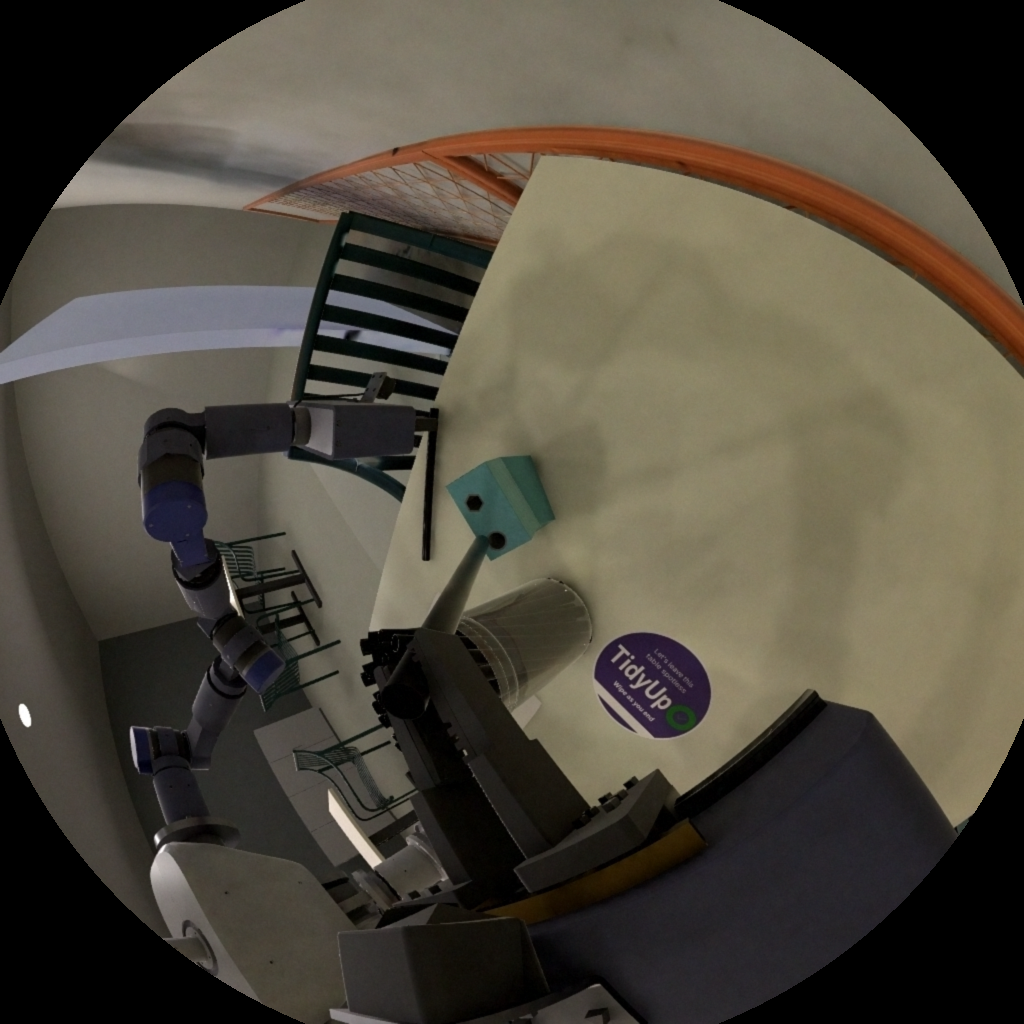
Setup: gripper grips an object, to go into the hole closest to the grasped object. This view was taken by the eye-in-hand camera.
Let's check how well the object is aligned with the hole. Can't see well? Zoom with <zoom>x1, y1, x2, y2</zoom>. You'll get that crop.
<zoom>430, 490, 530, 590</zoom>
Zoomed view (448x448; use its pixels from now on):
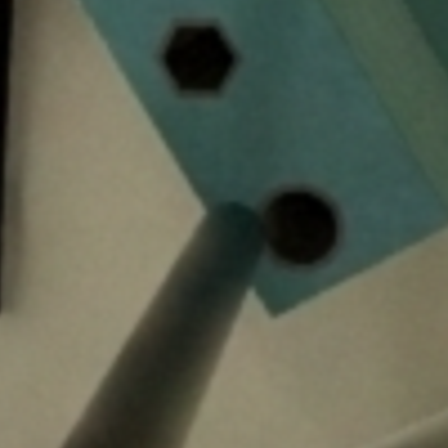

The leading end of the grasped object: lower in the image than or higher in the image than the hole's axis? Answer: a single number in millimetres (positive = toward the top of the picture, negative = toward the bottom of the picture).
3.8

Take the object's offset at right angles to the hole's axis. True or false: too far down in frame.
False

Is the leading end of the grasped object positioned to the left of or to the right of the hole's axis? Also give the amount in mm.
left, 6.9 mm

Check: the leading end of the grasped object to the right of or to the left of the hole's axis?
left

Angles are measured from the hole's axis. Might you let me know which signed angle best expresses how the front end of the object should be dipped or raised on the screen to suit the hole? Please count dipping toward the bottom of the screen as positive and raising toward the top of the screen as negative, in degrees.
-5.4°

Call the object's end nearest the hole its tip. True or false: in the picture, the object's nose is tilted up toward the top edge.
False
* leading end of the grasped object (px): [231, 236]
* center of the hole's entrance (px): [299, 227]
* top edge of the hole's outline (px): [299, 189]
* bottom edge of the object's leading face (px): [231, 270]
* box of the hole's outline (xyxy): [262, 190, 337, 264]
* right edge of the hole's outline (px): [337, 229]
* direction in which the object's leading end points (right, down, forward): [0.02, -0.12, 0.99]
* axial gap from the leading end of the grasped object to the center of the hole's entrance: 19.4 mm
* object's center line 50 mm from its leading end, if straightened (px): [134, 339]
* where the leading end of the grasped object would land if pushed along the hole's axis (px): [261, 204]
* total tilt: 11.2°
